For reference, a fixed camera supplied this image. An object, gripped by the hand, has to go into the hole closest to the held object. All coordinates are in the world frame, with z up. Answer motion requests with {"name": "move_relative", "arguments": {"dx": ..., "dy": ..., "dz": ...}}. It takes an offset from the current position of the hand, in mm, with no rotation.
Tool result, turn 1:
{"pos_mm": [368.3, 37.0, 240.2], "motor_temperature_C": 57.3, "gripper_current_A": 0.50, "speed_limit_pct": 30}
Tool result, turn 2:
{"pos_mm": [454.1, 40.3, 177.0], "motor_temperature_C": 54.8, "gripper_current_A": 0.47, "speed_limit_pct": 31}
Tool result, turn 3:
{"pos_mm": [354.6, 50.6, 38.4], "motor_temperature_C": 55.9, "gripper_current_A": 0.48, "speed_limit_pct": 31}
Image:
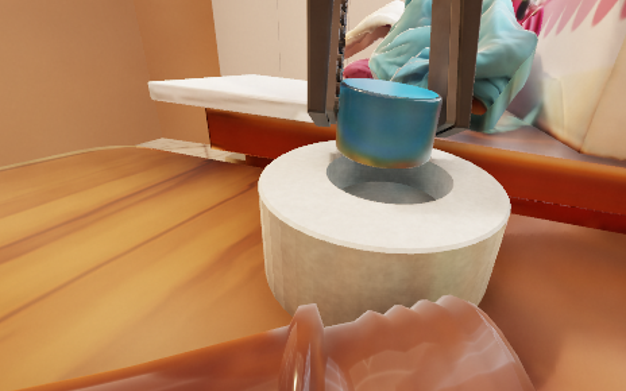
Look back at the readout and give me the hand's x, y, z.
[354.6, 50.6, 38.4]

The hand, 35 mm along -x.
{"name": "move_relative", "arguments": {"dx": -35.0, "dy": 0.0, "dz": 0.0}}

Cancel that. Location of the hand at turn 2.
[454.1, 40.3, 177.0]

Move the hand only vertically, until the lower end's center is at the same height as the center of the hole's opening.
{"name": "move_relative", "arguments": {"dx": 0.0, "dy": 0.0, "dz": -3.2}}
